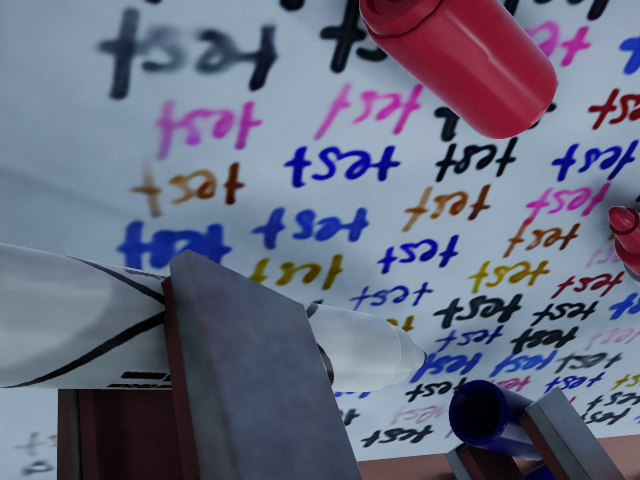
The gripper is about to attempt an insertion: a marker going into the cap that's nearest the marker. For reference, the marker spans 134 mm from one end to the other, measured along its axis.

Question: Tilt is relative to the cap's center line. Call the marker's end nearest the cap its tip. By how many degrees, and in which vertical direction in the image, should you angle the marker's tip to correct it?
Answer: 7° down
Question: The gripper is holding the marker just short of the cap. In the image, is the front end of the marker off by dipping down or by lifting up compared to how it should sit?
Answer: up
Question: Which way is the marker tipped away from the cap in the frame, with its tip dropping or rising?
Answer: rising
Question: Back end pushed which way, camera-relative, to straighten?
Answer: Away from the camera.
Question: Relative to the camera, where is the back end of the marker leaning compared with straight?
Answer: Toward the camera
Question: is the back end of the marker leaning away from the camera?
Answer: no
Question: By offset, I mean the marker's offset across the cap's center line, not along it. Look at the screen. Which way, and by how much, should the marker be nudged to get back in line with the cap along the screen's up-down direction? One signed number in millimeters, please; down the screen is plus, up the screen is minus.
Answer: +7.6 mm
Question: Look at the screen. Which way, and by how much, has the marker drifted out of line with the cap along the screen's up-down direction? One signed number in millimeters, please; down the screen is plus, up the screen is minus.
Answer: -7.6 mm
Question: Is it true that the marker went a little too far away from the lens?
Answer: Yes
